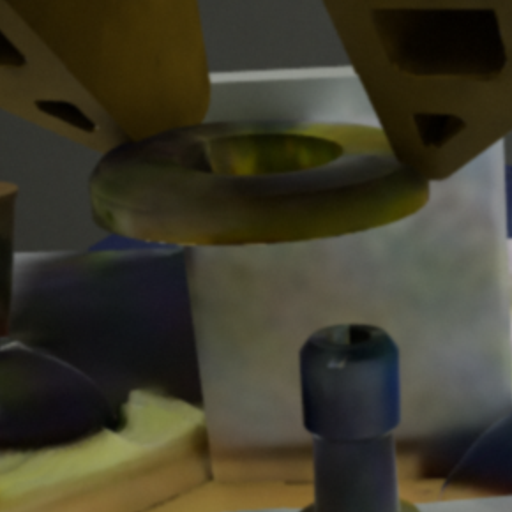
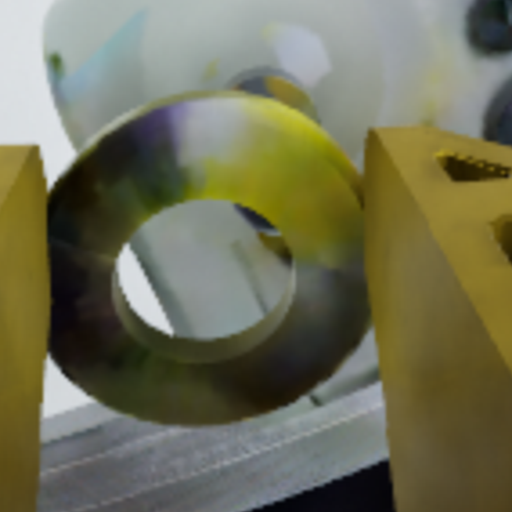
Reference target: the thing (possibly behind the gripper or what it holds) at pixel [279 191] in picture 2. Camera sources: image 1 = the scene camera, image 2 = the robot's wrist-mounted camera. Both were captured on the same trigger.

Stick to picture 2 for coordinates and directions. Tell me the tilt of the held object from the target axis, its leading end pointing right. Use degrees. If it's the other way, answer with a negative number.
0

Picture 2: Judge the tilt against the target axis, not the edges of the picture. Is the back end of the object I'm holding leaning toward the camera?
No.

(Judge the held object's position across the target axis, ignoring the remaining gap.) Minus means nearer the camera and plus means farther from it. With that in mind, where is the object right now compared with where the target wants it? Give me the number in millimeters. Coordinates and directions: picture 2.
+1.3 mm

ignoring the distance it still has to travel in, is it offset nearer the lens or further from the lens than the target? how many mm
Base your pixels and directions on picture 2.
further from the lens, 1.3 mm
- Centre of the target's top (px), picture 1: x=349, y=336
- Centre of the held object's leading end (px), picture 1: x=262, y=202
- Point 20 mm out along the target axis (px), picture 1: x=342, y=157
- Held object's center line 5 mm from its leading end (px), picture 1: x=258, y=157
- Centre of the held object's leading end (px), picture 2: x=201, y=260
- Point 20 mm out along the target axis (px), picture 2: x=293, y=258
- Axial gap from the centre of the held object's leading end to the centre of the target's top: 15.1 mm
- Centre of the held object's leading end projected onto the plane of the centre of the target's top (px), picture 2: x=202, y=210
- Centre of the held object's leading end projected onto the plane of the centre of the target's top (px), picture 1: x=269, y=334

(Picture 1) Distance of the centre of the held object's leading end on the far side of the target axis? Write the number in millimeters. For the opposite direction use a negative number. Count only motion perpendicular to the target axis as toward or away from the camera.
2.2

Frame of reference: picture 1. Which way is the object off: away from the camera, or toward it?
away

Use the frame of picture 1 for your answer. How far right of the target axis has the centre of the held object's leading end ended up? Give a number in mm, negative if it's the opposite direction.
-8.9
